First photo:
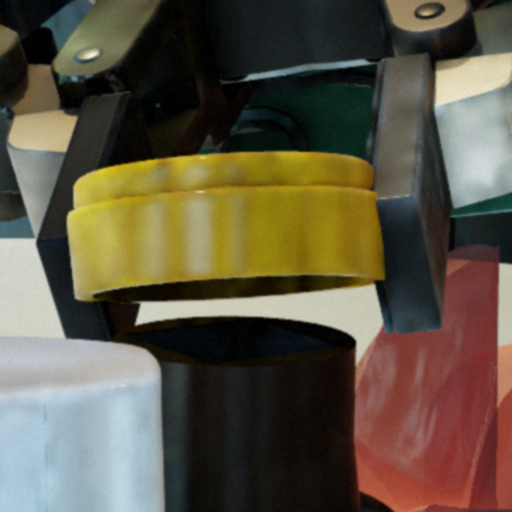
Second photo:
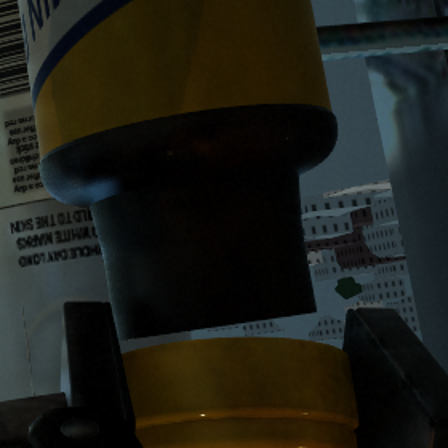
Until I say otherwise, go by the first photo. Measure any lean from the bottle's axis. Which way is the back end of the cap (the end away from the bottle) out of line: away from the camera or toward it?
Away from the camera

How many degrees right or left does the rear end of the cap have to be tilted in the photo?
3.6° right.
